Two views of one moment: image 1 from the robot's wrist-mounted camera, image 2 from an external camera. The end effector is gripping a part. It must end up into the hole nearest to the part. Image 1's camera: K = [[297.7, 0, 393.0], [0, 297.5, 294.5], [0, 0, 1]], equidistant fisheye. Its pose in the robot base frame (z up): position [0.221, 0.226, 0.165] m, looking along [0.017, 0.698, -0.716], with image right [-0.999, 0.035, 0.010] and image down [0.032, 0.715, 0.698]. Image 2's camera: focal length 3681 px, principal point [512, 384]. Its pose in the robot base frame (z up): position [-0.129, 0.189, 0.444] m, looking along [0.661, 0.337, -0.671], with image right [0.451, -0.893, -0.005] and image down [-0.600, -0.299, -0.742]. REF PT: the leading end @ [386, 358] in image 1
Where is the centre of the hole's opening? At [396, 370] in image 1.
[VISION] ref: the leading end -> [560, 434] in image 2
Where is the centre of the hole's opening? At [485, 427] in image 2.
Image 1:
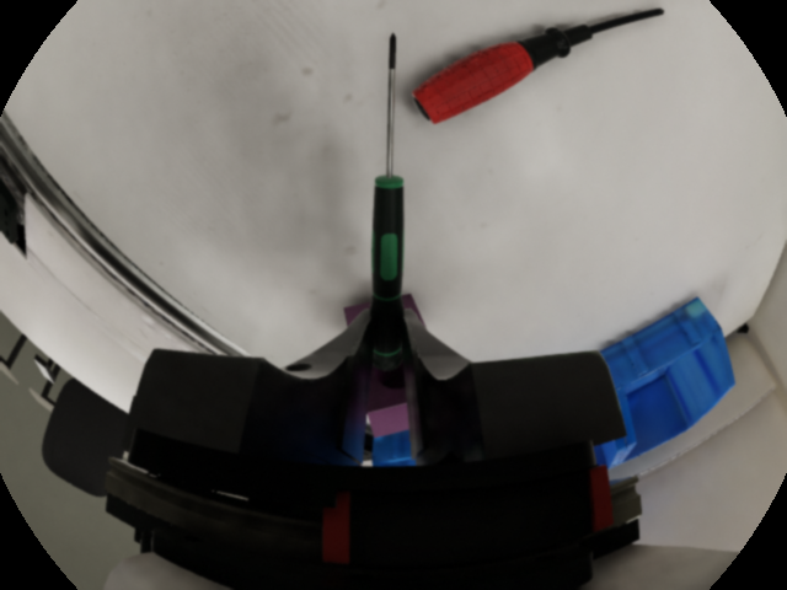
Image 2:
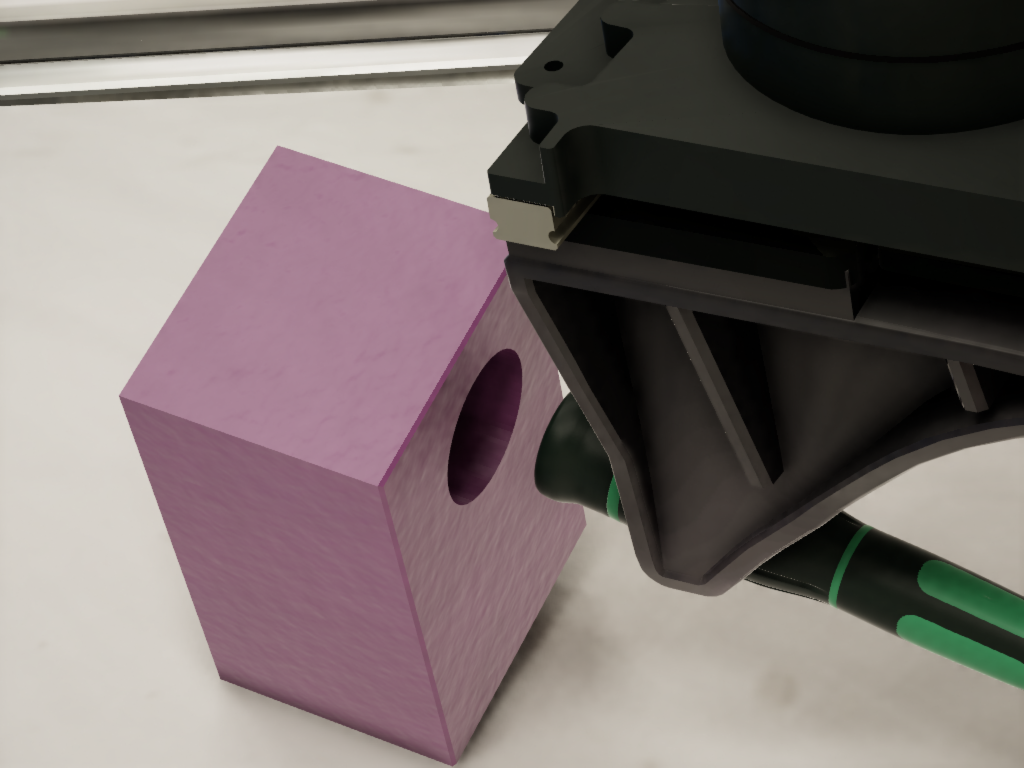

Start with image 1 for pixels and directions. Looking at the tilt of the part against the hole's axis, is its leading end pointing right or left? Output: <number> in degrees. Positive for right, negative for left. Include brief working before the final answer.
Leading end at [386, 358]
50 mm back along its center line: [387, 287]
If it were straight, that would be at [379, 292]
The difference has a component of 7.8 px right
At about 2.35 px/mm, that's 7.8 / 2.35 = 3.3 mm
Its tail end leans asin(3.3 / 50) = 4° that way, so its leading end points left
Answer: -4
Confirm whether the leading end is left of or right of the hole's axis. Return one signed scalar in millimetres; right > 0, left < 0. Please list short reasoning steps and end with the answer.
Leading end at [386, 358], hole at [396, 370]
Gap along the axis ≈ 9.6 mm
Pushed straight in, it lands at [387, 367]
Its miss has a component of 9.1 px left
Scale that way ≈ 1.75 px/mm
Offset = 9.1 / 1.75 = 5.2 mm
Answer: -5.2
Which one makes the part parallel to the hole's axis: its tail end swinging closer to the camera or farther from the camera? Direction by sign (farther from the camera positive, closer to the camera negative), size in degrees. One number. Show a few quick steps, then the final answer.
If it were straight, the part would be seen about 34° from end-on
It's seen about 37° from end-on
Its tail end leans 37 - 34 = 3° farther from the camera, so its leading end points closer to the camera
Answer: -3
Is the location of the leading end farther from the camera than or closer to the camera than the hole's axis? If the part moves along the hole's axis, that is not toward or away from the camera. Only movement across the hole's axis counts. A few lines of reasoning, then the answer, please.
Image 1: leading end at [386, 358], hole at [396, 370]
Image 2: leading end at [560, 434], hole at [485, 427]
Let g be the gap along the axis, d the offset away from image 1's camera, and s the offset to the right in image 1
s ≈ -5.2 mm
In image 1 it looks 6.7 mm out along the axis: 0.52 g + 0.85 d + 0.02 s = 6.7
In image 2 it looks 10.8 mm out along the axis: 0.94 g + 0.26 d - 0.22 s = 10.8
Solving: g = 9.7 mm, d = 2.1 mm
Answer: Farther
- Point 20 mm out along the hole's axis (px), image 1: [395, 350]
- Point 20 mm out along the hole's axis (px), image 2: [608, 468]
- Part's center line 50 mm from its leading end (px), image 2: [863, 571]
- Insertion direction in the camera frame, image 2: [-0.89, -0.30, 0.34]
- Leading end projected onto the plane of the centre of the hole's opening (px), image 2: [501, 414]
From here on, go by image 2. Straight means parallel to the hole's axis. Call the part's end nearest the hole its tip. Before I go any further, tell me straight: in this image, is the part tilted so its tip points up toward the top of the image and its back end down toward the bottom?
Yes
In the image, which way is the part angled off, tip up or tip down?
Tip up
